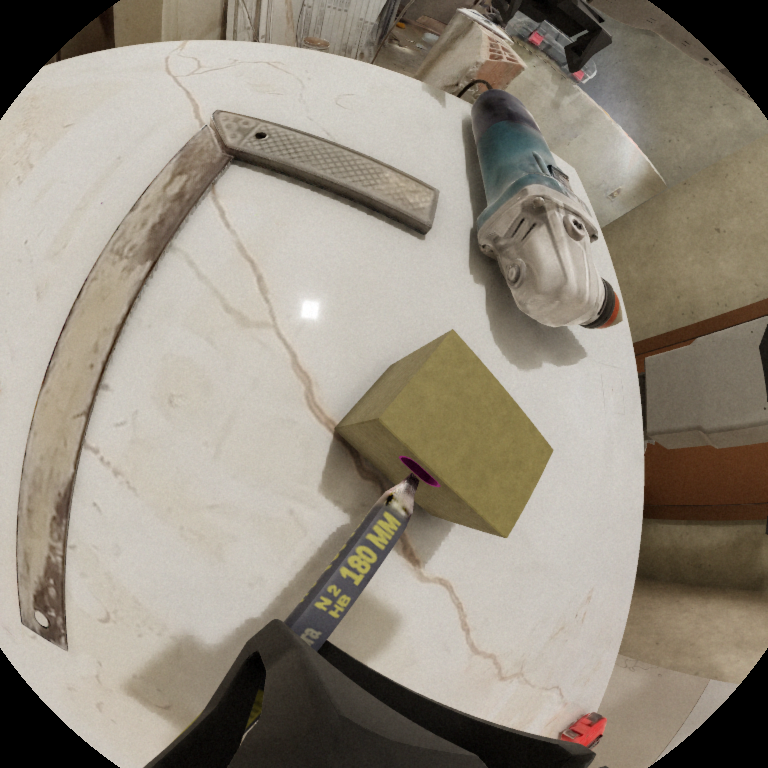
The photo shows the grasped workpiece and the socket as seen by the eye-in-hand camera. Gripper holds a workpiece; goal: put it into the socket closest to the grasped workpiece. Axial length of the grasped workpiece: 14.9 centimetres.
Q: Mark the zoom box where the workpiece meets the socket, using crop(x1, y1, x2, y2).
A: crop(310, 390, 490, 570)
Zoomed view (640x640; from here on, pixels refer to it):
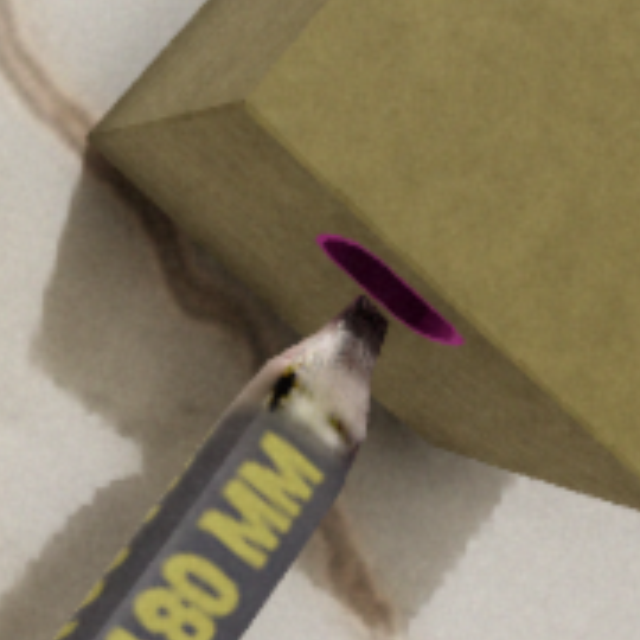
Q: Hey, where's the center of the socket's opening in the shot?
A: (389, 291)
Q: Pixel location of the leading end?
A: (373, 309)
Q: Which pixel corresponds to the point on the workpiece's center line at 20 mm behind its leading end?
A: (271, 462)
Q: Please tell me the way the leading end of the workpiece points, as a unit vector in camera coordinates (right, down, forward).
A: [0.53, -0.57, 0.63]
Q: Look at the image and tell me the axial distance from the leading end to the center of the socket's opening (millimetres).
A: 1
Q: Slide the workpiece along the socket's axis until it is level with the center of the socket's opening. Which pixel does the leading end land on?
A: (382, 298)
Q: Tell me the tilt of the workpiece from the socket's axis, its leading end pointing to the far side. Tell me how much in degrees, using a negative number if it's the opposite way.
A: 15.7
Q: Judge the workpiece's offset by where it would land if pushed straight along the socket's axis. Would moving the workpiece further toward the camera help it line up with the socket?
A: Yes
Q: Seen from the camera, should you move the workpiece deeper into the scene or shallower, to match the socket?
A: Shallower
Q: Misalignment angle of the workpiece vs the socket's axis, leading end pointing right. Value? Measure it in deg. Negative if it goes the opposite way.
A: -3.3
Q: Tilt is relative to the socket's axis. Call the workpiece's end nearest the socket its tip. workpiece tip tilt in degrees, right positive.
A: -3.3
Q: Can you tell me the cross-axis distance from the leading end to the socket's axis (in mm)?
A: 4
